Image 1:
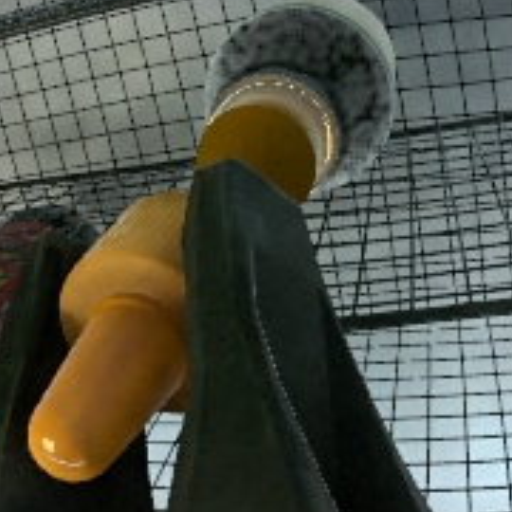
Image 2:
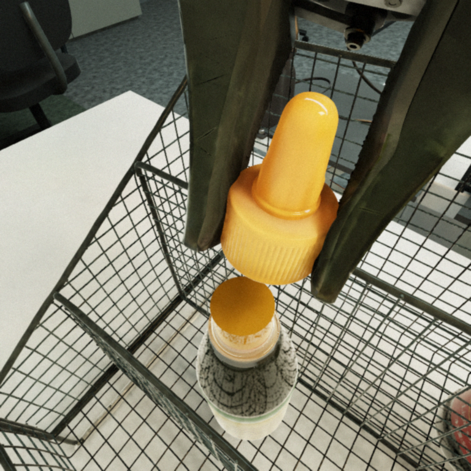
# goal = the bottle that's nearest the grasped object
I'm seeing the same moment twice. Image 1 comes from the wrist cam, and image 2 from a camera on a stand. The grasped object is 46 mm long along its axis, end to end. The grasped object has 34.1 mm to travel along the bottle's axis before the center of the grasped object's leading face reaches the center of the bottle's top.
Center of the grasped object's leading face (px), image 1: (192, 273)
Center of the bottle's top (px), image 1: (255, 165)
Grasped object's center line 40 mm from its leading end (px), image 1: (77, 431)
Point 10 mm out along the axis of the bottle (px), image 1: (245, 179)
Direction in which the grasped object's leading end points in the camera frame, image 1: [0.39, -0.46, 0.80]
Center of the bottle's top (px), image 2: (242, 304)
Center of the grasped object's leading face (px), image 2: (270, 242)
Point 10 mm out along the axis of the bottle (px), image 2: (241, 291)
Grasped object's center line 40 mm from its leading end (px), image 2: (307, 125)
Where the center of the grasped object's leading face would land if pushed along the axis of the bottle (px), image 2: (267, 296)
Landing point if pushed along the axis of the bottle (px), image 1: (235, 206)
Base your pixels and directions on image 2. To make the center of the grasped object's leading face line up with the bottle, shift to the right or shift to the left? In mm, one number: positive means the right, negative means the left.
-9.7
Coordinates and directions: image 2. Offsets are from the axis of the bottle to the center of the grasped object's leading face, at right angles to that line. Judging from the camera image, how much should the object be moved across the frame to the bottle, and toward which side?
9.7 mm toward the left
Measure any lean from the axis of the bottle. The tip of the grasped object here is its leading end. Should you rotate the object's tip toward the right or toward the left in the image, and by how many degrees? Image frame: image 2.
Toward the right, 9°
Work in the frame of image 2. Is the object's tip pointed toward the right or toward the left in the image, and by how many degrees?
Toward the left, 9°
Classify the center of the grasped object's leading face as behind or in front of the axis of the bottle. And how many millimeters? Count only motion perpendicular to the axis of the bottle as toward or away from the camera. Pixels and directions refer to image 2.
Behind, 3.3 mm
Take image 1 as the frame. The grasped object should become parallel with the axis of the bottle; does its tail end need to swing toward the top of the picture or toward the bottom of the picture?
Up
